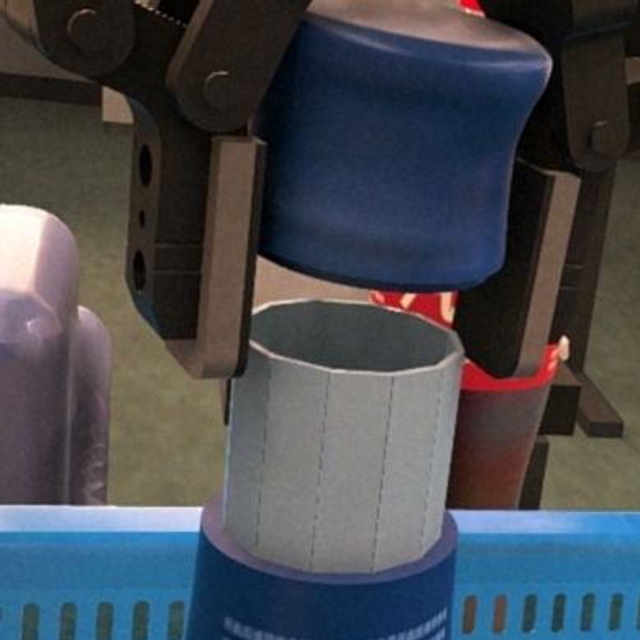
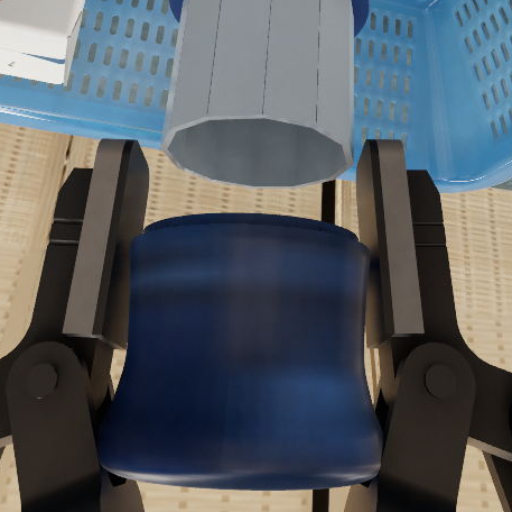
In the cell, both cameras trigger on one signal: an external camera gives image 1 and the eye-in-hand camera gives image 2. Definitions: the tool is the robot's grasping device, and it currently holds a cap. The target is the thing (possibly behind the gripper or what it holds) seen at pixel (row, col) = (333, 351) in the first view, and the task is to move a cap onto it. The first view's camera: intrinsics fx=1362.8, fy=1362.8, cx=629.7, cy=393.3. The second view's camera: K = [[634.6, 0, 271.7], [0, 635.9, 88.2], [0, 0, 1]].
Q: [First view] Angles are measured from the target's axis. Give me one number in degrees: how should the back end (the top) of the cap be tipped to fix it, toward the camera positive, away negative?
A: -2°
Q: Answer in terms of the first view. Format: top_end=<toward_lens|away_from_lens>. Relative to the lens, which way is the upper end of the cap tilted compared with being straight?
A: top_end=toward_lens
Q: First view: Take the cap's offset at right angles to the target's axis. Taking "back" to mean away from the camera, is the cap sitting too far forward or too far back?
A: too far forward
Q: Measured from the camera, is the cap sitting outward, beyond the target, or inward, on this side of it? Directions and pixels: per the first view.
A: Inward
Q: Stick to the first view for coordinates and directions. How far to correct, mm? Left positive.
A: 1.0 mm
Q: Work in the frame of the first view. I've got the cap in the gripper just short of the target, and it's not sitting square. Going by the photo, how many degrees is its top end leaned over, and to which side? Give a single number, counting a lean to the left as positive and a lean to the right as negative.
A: -3°
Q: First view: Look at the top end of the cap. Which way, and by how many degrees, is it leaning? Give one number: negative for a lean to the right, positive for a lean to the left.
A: -3°
